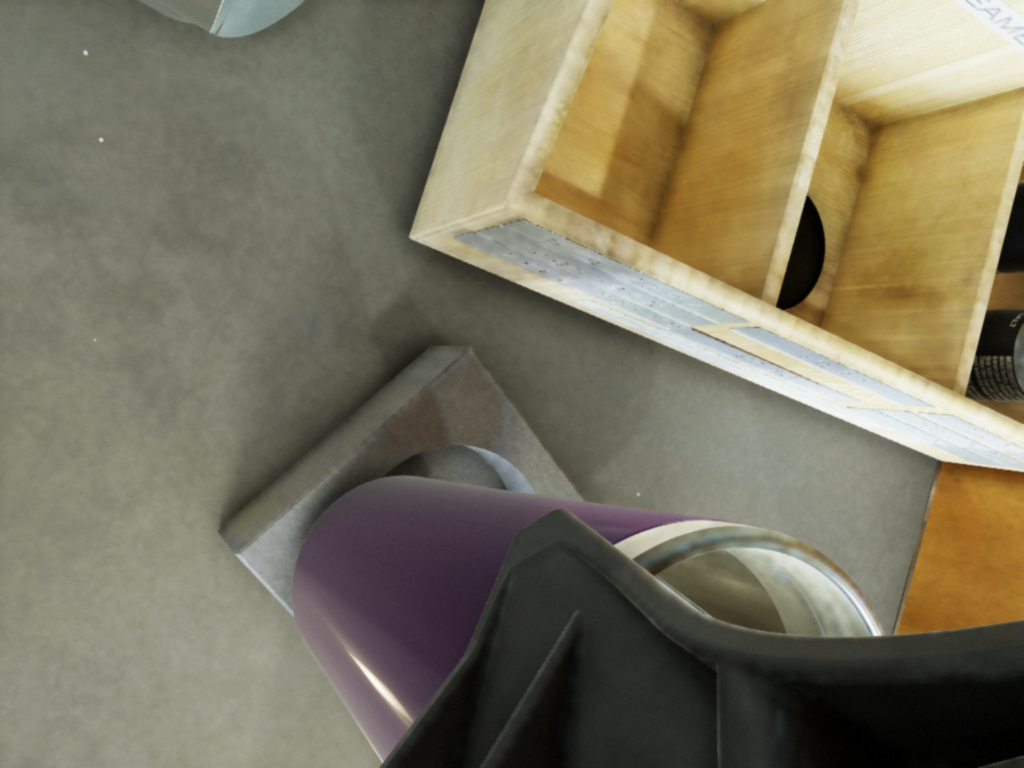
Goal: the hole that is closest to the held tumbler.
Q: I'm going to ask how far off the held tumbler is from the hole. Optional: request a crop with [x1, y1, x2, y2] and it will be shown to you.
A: [70, 158, 680, 768]
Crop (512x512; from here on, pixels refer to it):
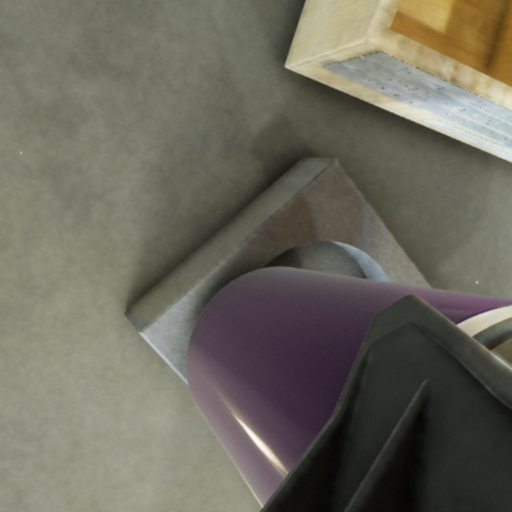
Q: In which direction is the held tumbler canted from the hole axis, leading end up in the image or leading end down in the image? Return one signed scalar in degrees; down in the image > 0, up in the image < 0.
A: +1
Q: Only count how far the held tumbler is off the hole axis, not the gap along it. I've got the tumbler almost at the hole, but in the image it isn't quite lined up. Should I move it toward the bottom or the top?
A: top
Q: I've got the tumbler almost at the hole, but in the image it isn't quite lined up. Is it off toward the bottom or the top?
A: bottom
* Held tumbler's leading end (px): (273, 354)
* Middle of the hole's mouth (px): (320, 330)
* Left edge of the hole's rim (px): (233, 339)
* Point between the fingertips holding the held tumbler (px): (422, 323)
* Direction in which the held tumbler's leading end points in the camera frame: [-0.45, -0.02, 0.89]
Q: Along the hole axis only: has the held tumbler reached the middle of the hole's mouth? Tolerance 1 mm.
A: No
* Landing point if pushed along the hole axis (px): (269, 351)
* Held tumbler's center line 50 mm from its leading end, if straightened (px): (324, 391)
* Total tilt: 2 degrees
